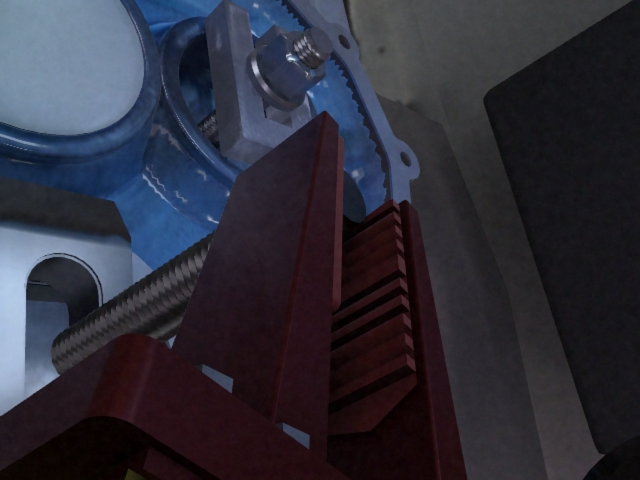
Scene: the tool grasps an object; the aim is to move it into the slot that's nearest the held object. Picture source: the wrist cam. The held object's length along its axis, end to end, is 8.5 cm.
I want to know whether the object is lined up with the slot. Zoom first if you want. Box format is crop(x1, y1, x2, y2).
crop(0, 100, 380, 480)
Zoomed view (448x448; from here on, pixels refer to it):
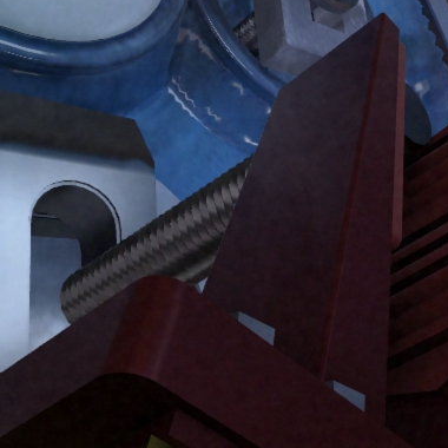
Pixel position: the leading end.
(92, 302)
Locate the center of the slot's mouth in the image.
(77, 293)
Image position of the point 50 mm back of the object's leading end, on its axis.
(254, 203)
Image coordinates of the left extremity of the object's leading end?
(60, 291)
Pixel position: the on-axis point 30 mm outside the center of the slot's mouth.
(148, 247)
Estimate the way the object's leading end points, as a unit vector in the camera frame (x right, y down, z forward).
[-0.76, 0.44, 0.48]
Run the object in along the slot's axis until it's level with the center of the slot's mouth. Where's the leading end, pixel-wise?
(88, 305)
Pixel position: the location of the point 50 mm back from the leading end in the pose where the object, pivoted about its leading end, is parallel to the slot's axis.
(227, 221)
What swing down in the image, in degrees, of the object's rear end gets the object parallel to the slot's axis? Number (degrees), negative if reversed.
+7
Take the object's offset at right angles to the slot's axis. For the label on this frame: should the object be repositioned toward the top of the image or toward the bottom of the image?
Top
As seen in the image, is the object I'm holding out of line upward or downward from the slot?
downward
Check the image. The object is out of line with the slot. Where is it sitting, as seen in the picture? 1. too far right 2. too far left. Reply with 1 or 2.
1
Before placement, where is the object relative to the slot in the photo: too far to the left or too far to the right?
It's too far to the right.
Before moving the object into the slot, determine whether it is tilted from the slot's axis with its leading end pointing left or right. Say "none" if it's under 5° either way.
Left
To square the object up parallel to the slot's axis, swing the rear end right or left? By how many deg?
Left, 6°
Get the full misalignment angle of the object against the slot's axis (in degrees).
9°
